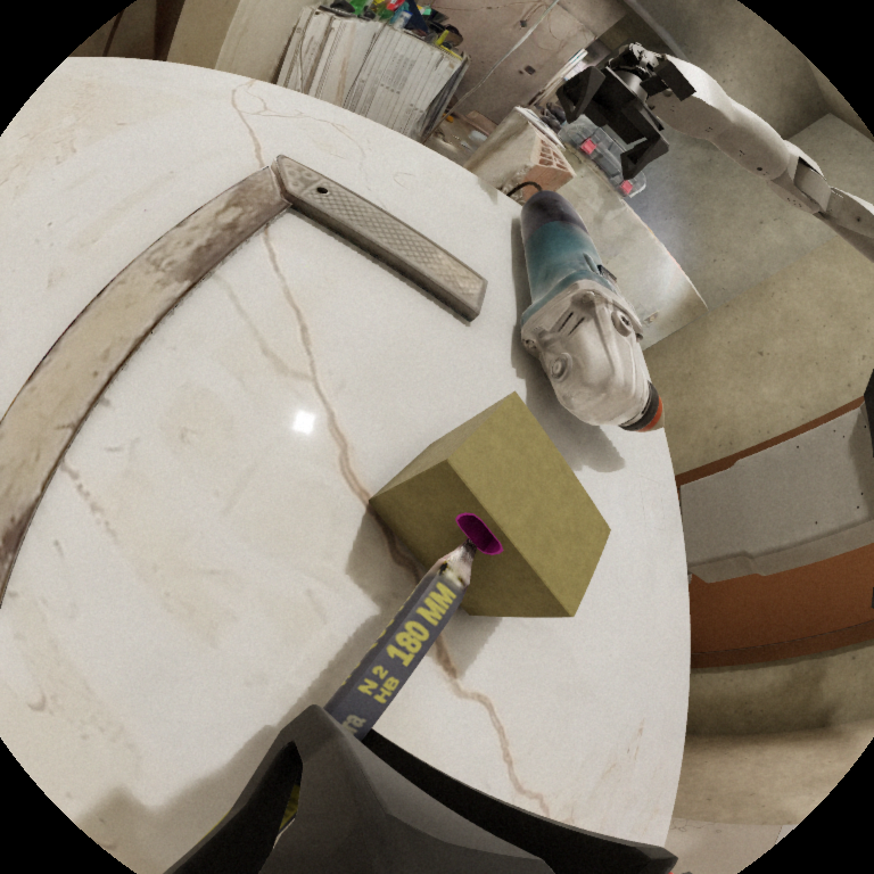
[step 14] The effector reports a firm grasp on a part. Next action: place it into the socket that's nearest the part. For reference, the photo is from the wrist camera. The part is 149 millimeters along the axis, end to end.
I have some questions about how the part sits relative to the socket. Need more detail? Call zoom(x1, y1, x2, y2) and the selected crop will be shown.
zoom(340, 470, 550, 680)
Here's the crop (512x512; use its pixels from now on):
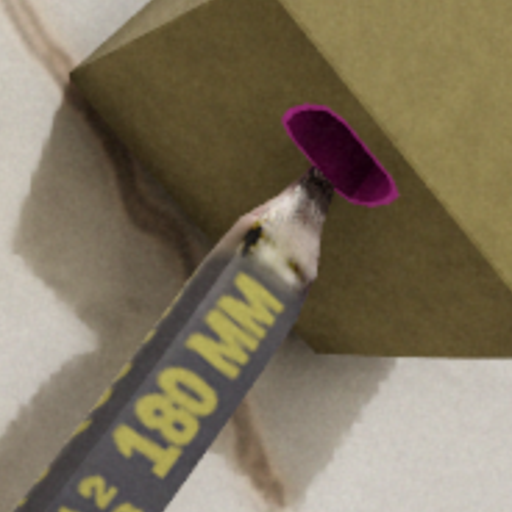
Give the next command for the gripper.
Swing the part's back end 4° left, pivoting on its leading end. Move the part 4.0 mm towards the camera. Then slide it straight in.
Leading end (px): (323, 177)
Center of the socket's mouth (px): (339, 157)
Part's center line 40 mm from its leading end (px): (148, 428)
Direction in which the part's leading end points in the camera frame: [0.53, -0.57, 0.63]
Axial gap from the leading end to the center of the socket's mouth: 1.5 mm
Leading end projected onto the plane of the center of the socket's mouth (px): (329, 169)
